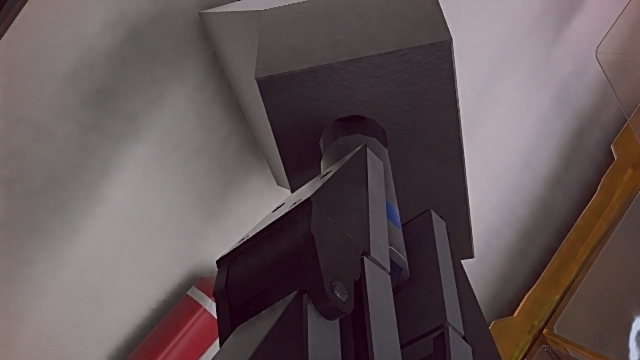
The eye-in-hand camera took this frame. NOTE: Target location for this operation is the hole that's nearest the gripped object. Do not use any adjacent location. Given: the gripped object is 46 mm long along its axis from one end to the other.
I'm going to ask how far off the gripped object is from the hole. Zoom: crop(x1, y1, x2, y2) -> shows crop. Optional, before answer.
crop(280, 70, 420, 210)
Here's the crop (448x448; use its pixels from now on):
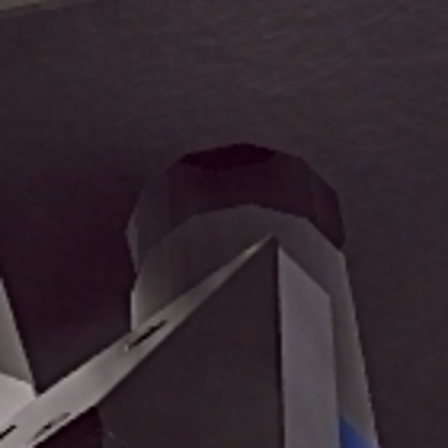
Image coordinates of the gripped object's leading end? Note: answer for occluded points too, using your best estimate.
(241, 297)
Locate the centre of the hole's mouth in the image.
(235, 235)
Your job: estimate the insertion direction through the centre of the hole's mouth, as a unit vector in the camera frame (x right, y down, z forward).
[-0.02, -0.62, 0.78]
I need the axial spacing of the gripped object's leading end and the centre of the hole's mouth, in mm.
12.9
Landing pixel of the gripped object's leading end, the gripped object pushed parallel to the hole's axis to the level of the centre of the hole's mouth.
(234, 213)
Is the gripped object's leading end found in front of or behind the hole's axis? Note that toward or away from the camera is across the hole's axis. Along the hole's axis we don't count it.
In front
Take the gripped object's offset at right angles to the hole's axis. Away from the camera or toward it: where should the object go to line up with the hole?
Away from it
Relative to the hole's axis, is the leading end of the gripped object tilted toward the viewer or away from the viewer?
Away
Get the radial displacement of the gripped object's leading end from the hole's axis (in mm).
2.5
